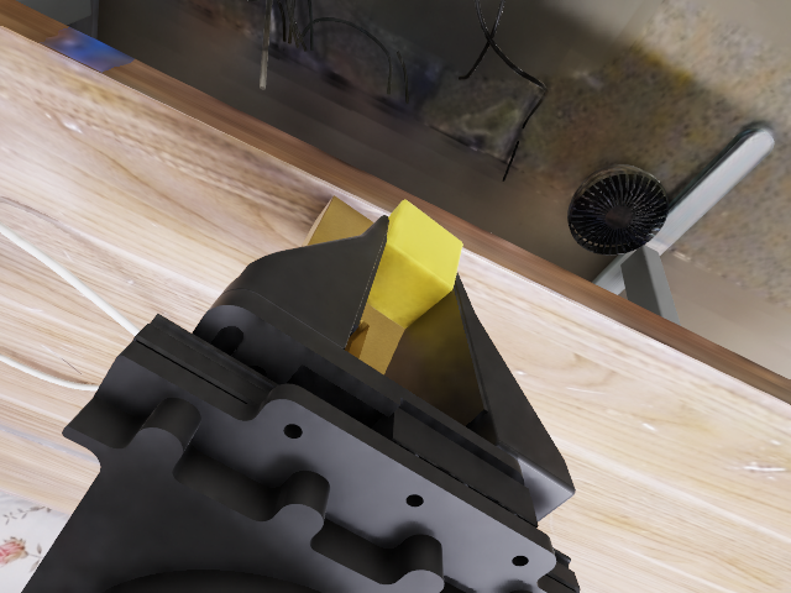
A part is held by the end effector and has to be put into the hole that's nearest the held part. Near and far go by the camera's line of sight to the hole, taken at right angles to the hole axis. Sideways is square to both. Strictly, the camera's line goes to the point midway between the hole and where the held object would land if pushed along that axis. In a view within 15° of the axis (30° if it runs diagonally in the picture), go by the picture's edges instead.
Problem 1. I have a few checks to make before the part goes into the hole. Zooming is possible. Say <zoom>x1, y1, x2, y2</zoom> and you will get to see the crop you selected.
<zoom>230, 230, 460, 460</zoom>
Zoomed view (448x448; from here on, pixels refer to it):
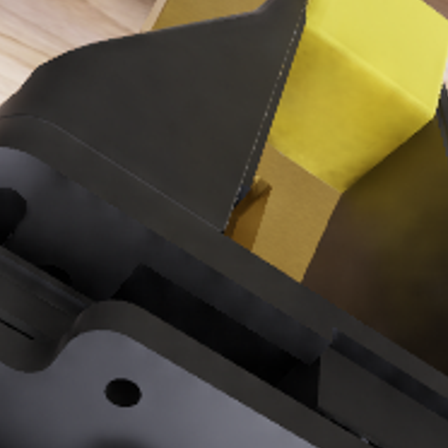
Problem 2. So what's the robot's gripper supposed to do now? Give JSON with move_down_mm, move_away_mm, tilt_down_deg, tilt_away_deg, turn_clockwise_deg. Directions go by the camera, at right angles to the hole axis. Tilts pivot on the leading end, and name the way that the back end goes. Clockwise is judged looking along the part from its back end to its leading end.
{"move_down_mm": -0.6, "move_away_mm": 6.6, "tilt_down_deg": 0, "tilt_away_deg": -1, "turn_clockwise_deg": -3}
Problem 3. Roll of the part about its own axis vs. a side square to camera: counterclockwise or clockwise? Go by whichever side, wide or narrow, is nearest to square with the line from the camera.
Counterclockwise
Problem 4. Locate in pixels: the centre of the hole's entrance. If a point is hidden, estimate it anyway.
[204, 199]
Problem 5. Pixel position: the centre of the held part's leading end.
[300, 109]
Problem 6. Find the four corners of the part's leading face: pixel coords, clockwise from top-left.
[262, 27], [370, 105], [342, 197], [219, 114]
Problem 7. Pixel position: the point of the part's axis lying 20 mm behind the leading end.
[371, 38]
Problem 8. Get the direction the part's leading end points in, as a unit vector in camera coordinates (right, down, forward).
[-0.56, 0.53, 0.64]
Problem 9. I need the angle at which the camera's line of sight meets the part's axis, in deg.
50°
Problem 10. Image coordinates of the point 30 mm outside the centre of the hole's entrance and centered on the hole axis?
[283, 120]
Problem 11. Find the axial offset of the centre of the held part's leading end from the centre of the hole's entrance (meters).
0.0404 m
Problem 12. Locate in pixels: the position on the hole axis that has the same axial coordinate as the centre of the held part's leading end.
[315, 89]
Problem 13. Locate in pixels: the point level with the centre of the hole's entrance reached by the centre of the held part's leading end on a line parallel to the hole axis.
[188, 219]
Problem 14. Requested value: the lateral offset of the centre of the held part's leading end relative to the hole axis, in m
0.0066 m
